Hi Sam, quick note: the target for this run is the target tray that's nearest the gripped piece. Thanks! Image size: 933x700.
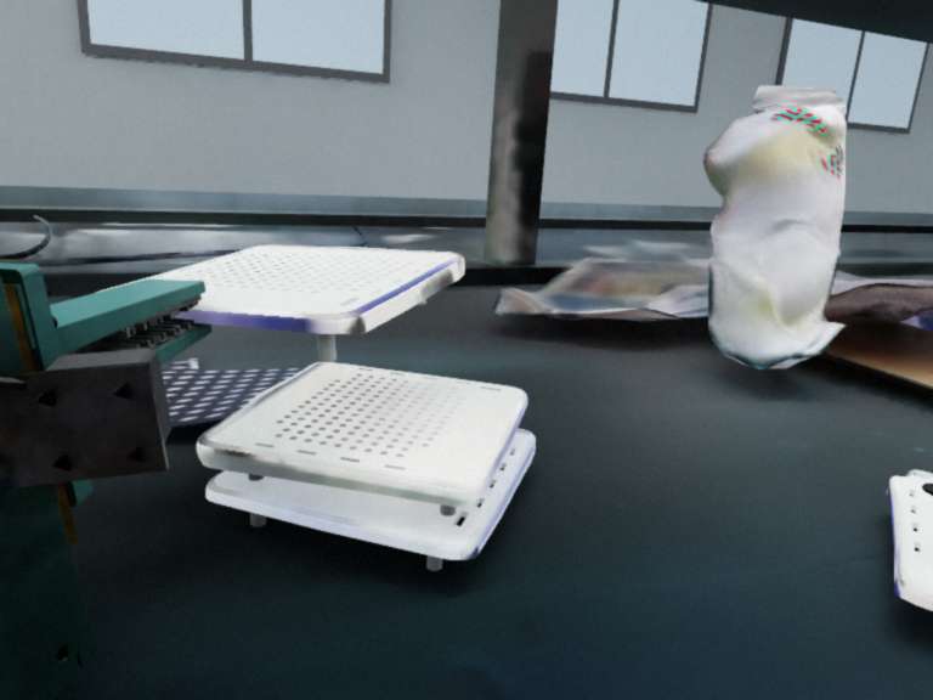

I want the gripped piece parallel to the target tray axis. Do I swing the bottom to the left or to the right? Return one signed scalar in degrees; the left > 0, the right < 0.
5
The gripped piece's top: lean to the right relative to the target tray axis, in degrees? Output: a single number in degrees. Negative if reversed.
-5
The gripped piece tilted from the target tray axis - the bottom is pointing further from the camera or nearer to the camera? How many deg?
1° further
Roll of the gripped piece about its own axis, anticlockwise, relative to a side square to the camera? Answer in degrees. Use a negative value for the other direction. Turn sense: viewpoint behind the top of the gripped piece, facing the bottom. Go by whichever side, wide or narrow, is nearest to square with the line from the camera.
-35
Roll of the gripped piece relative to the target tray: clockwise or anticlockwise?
Clockwise
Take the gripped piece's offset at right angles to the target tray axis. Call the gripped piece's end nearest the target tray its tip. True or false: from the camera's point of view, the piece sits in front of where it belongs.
False
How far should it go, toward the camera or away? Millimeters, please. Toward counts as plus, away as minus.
+7.1 mm
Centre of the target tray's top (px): (379, 409)
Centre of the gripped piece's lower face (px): (297, 320)
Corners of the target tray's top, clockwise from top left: (181, 439), (314, 358), (531, 387), (482, 489)
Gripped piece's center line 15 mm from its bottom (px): (293, 287)
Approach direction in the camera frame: [-0.06, 0.96, 0.28]
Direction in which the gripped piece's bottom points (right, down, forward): [0.02, 0.95, 0.32]
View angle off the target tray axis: 68°
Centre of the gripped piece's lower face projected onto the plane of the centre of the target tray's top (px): (297, 404)
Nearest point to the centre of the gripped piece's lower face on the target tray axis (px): (382, 326)
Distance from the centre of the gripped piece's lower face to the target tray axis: 37.2 mm
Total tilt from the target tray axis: 5°
